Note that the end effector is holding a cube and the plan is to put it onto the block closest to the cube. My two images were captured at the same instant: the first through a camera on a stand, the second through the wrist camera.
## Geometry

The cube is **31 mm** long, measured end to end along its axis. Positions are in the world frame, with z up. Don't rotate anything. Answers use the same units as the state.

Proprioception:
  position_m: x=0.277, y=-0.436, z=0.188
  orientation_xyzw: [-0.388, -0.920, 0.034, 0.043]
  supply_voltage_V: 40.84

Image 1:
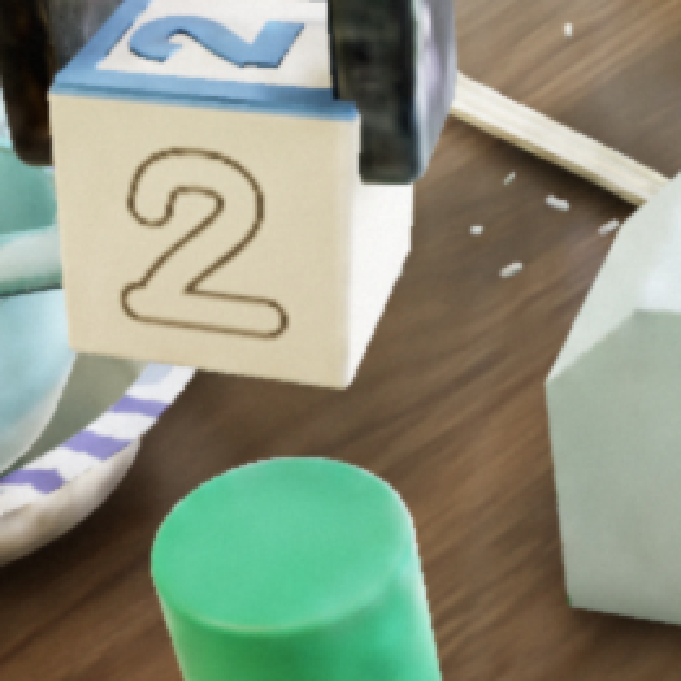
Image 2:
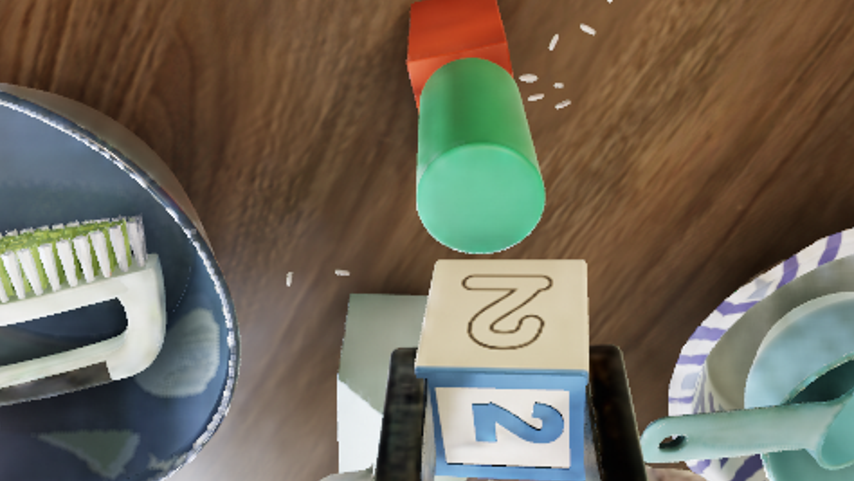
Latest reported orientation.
[-0.388, -0.920, 0.034, 0.043]
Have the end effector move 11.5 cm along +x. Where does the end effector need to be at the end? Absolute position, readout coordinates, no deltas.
x=0.392, y=-0.436, z=0.188
